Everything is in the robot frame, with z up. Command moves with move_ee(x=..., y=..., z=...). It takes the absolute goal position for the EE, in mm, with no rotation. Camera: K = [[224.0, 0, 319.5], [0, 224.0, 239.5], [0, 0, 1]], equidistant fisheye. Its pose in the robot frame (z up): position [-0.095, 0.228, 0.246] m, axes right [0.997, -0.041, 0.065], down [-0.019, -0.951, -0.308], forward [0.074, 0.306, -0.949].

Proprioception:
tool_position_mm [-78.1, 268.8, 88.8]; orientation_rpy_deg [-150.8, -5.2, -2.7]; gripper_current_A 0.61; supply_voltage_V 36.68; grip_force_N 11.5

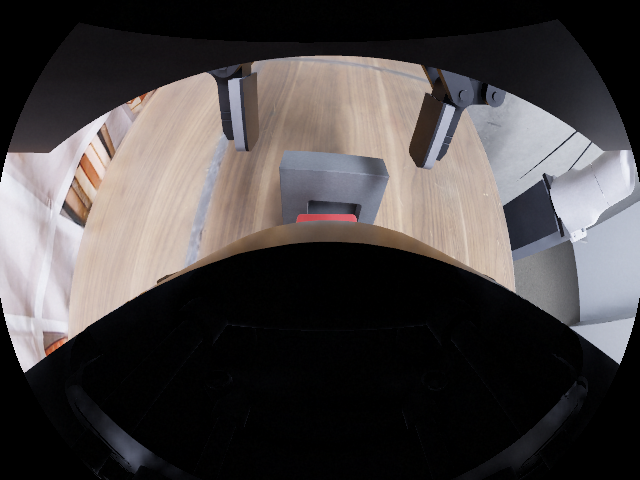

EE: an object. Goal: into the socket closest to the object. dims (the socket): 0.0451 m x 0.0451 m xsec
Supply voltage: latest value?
36.68 V
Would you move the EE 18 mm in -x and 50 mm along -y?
move_ee(x=-96.1, y=218.8, z=88.8)
